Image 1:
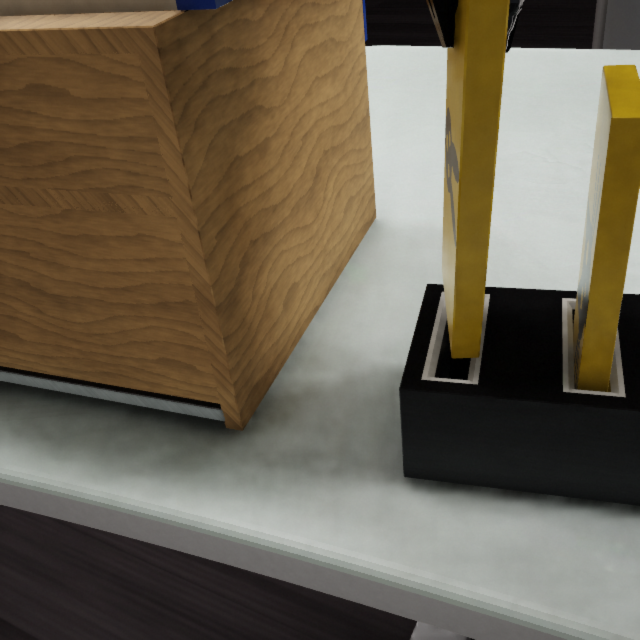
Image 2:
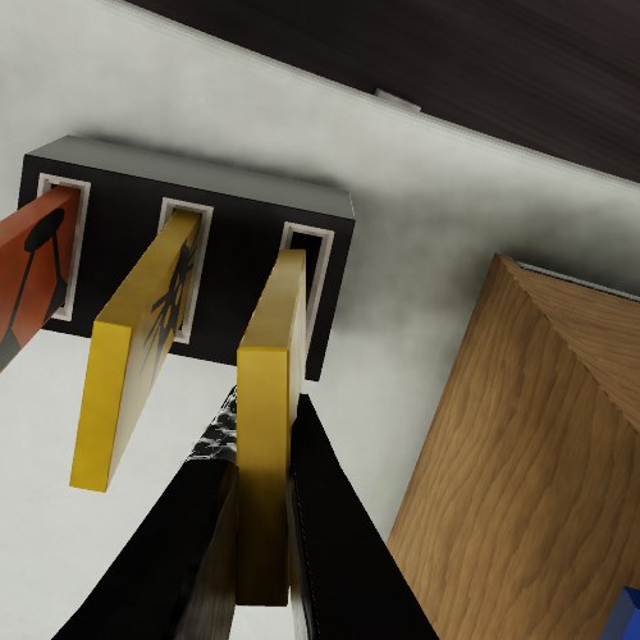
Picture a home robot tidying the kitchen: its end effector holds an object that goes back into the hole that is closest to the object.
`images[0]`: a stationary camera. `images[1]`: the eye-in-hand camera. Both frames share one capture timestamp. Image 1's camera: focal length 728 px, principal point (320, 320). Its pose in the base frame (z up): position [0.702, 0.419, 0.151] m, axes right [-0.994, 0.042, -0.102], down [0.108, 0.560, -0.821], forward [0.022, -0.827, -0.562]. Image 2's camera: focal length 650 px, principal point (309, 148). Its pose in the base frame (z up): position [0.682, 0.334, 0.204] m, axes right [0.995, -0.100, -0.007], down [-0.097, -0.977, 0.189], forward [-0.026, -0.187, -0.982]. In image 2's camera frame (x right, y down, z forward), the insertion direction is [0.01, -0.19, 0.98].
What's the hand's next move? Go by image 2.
Tilt the object's tail end 12° away from the camera, pivoting on its leading end. Twist it 11° clockwise, as seen from its tail end. Move the object 2.0 mm towards the camera. Then push it straight in.
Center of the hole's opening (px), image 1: (458, 333)
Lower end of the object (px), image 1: (459, 311)
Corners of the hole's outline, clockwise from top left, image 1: (446, 295), (483, 297), (471, 379), (429, 375)
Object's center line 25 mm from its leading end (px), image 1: (463, 239)
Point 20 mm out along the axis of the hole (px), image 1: (458, 270)
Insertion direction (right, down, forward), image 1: [0.10, 0.82, 0.56]
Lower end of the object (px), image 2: (292, 311)
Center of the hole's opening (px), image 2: (295, 295)
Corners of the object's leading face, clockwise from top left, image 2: (280, 248), (306, 249), (305, 374), (279, 373)
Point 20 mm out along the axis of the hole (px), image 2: (292, 328)
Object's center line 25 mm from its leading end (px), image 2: (288, 336)
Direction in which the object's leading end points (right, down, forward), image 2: [0.02, 0.01, 1.00]
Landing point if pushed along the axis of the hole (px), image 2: (293, 302)
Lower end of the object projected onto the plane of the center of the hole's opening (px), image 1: (459, 329)
